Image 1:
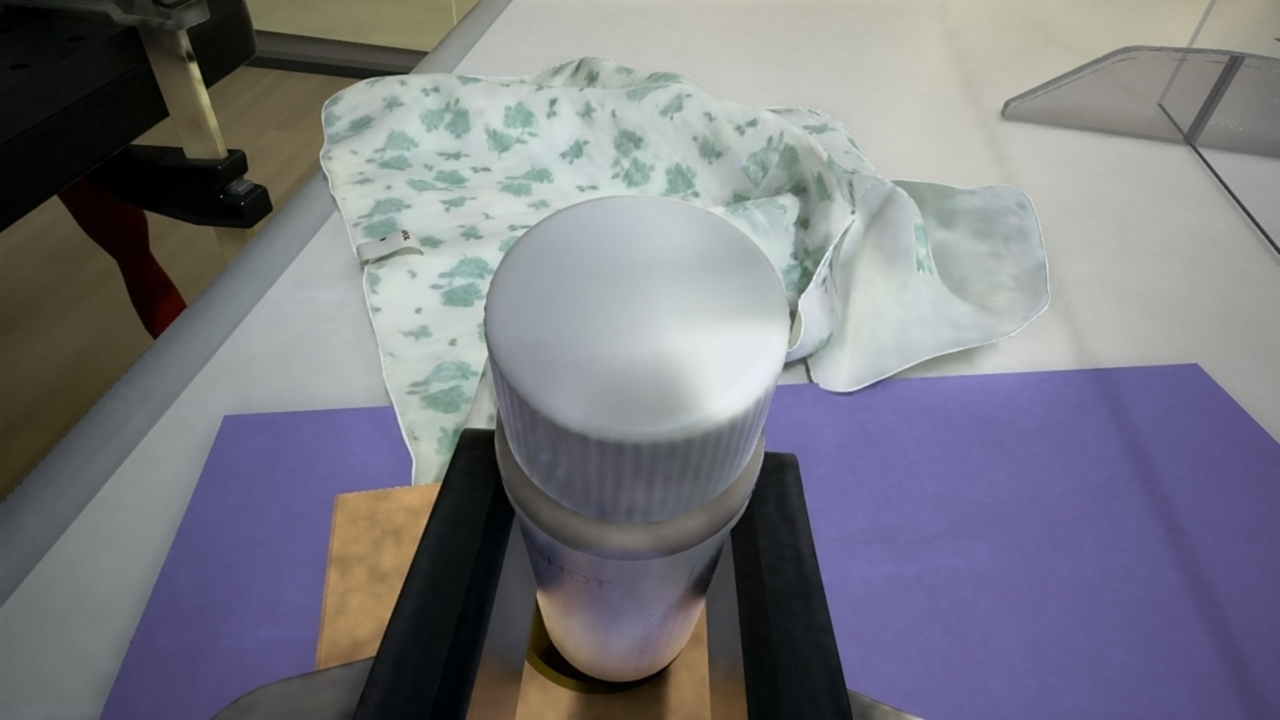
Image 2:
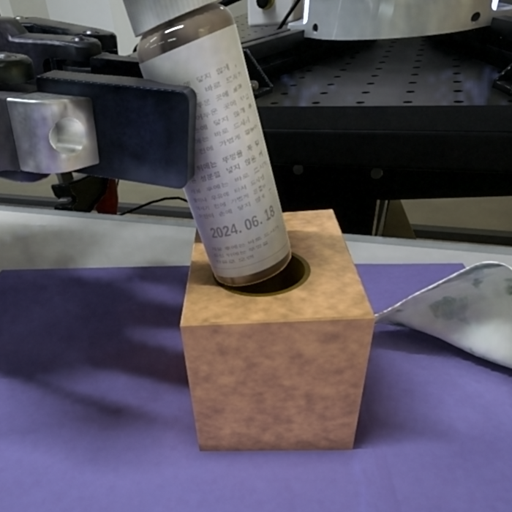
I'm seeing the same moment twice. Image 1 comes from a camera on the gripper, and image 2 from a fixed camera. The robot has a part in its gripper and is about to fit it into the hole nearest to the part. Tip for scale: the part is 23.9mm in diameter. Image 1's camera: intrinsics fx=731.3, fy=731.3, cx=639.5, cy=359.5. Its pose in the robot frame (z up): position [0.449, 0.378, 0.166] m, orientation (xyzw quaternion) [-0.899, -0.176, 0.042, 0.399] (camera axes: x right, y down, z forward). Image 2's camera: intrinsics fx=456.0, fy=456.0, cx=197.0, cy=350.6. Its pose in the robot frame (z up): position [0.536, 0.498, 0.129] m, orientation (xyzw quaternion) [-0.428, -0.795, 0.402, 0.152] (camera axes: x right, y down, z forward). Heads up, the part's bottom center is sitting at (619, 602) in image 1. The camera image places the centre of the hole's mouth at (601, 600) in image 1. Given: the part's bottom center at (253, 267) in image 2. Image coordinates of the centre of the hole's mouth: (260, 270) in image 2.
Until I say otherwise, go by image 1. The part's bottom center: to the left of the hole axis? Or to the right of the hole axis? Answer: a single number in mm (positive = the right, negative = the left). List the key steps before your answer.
Bottom at (619, 602), hole at (601, 600)
Gap along the axis ≈ 2.5 mm
Pushed straight in, it lands at (619, 610)
Its miss has a component of 18.4 px to the right
Scale that way ≈ 6.25 px/mm
Offset = 18.4 / 6.25 = 2.9 mm
Answer: 2.9
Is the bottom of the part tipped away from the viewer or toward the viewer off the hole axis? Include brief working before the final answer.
Bottom at (619, 602)
50 mm back along its center line: (628, 470)
If it were straight, that would be at (640, 373)
The difference has a component of 87.4 px toward the viewer
At about 7.04 px/mm, that's 87.4 / 7.04 = 12.4 mm
Its top leans asin(12.4 / 50) = 14° that way, so its bottom points away from the viewer
Answer: away
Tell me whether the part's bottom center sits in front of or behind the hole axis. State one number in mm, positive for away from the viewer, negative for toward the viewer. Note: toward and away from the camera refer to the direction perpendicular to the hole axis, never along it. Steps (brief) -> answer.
Image 1: bottom at (619, 602), hole at (601, 600)
Image 2: bottom at (253, 267), hole at (260, 270)
Let g be the gap along the axis, d the offset away from image 1's camera, and s the offset to the right in image 1
s ≈ 2.9 mm
In image 1 it looks -0.2 mm out along the axis: 0.48 g + 0.87 d - 0.02 s = -0.2
In image 2 it looks 0.9 mm out along the axis: 0.87 g - 0.1 d - 0.48 s = 0.9
Solving: g = 2.5 mm, d = -1.5 mm
Answer: -1.5
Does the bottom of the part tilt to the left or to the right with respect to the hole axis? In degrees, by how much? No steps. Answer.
right, 1°
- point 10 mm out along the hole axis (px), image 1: (603, 566)
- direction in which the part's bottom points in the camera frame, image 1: [-0.04, 0.54, 0.84]
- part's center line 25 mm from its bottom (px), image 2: (229, 186)
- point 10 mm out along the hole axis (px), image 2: (260, 240)
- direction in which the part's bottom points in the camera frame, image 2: [0.33, 0.78, 0.53]
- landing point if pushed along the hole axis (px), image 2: (253, 274)
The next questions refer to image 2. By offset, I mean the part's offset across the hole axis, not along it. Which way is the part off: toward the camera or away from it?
Toward the camera, 2.5 mm.
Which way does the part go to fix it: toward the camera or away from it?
Away from the camera, 2.5 mm.
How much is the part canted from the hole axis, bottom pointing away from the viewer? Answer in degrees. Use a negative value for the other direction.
-4
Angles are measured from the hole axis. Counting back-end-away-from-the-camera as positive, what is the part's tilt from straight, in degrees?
4 degrees
